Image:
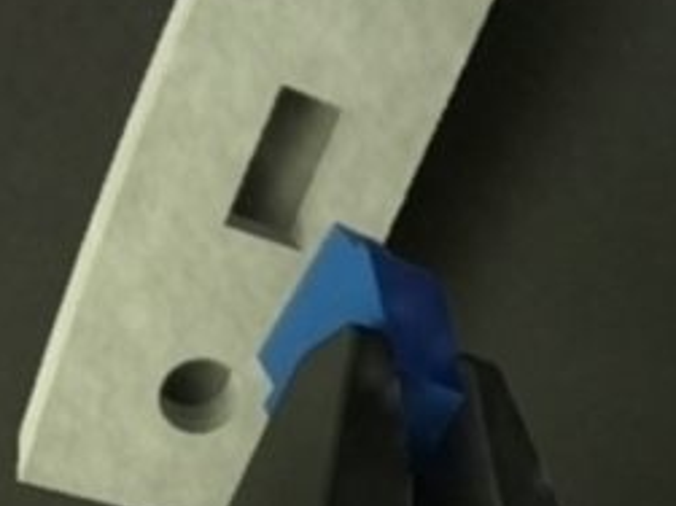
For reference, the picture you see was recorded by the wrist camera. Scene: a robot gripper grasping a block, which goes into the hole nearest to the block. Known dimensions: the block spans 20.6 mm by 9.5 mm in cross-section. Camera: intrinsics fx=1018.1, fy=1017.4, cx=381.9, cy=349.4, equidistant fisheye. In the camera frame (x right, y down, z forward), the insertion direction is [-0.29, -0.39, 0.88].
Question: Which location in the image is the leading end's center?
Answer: (318, 299)
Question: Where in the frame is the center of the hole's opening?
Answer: (292, 170)
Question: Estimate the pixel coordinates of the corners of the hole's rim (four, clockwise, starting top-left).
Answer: (281, 84), (362, 116), (303, 252), (223, 225)
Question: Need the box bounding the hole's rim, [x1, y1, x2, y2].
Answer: [223, 84, 362, 252]
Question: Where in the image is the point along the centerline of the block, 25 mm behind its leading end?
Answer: (403, 420)
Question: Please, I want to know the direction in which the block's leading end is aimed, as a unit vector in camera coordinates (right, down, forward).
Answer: [-0.37, -0.49, 0.79]
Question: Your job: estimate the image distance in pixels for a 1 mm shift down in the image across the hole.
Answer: 5.5
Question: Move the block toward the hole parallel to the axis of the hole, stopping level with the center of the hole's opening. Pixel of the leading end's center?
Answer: (230, 168)
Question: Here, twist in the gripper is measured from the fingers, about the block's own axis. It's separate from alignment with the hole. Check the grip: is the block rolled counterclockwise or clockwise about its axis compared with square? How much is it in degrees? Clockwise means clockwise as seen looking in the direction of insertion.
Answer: clockwise, 5°
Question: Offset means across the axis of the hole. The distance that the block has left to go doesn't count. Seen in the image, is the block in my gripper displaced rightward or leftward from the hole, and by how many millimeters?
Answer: Leftward, 11.0 mm
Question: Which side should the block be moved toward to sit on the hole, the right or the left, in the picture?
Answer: right
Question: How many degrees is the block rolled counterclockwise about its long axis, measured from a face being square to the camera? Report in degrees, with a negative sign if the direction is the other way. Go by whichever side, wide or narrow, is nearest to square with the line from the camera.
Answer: 28
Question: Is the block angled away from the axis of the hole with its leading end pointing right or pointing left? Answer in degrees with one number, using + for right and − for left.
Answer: -5
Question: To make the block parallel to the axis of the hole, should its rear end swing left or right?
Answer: left
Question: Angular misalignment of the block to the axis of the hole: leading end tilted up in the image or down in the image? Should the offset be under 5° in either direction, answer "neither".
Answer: up
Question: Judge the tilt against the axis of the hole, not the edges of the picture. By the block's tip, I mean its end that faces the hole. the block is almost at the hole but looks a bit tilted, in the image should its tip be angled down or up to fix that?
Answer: its tip should be angled down.
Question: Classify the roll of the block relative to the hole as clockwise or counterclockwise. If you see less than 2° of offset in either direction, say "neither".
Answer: clockwise
